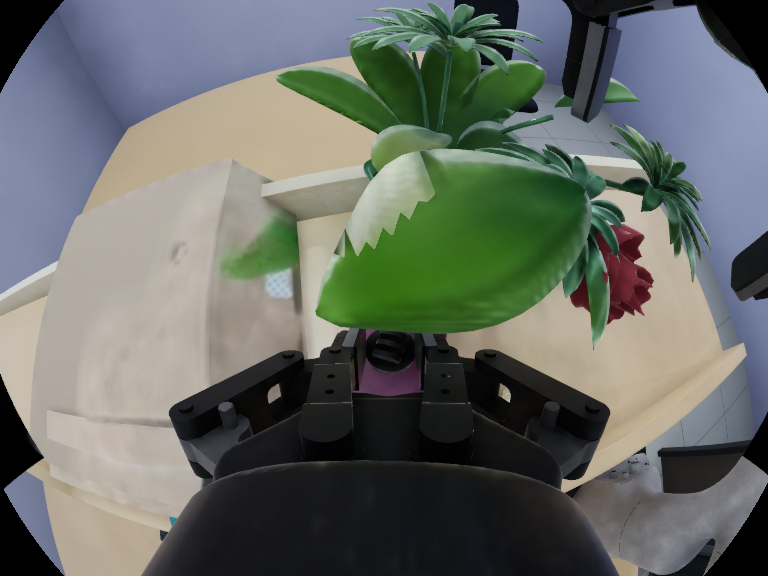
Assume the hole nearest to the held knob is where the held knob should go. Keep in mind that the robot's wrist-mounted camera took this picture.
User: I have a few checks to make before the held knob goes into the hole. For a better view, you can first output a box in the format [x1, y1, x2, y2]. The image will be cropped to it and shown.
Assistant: [330, 320, 430, 420]
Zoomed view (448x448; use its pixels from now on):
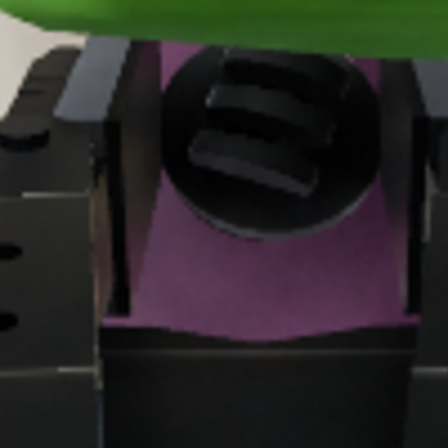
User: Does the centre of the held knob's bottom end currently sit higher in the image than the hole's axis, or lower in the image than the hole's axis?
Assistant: Lower
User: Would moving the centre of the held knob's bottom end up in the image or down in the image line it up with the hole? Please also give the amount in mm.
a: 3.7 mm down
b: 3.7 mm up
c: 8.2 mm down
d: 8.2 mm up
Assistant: b
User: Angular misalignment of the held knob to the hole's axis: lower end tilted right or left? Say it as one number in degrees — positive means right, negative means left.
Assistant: 0
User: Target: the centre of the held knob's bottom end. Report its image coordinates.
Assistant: [271, 143]
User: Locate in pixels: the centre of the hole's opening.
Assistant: [267, 149]
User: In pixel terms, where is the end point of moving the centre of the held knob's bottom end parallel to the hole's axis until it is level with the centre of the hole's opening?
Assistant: [271, 173]
